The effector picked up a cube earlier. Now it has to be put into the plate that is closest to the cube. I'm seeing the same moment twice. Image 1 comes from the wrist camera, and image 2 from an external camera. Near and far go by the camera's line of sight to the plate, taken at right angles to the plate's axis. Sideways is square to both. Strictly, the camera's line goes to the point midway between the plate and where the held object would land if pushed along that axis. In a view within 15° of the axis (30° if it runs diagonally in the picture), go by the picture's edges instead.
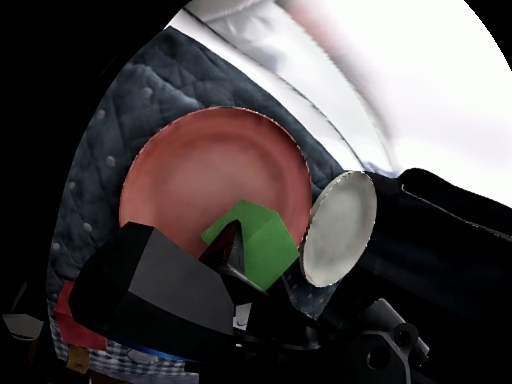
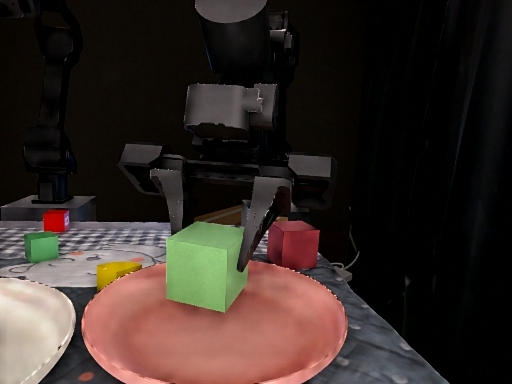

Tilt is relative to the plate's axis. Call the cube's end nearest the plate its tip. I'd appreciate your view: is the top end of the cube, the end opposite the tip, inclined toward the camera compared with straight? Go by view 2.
Yes
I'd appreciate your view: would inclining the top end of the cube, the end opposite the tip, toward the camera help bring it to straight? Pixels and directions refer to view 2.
No
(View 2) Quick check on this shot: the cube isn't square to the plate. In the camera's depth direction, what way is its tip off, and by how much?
Away from the camera, 4°
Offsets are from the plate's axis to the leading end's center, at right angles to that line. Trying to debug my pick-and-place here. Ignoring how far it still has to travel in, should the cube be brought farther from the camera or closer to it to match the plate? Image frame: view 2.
Closer
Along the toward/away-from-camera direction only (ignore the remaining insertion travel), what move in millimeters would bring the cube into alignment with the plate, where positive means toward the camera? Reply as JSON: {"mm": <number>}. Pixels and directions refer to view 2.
{"mm": 11.7}
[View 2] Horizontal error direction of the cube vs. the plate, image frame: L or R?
L
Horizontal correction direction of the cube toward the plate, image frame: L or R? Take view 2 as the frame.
R
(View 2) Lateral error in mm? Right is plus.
-9.3 mm
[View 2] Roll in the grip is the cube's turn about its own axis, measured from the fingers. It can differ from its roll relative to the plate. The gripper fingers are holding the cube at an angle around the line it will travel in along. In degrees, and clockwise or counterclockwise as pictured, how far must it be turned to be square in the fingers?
9 degrees, counterclockwise
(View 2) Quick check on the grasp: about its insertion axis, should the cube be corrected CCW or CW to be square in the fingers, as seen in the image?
CCW
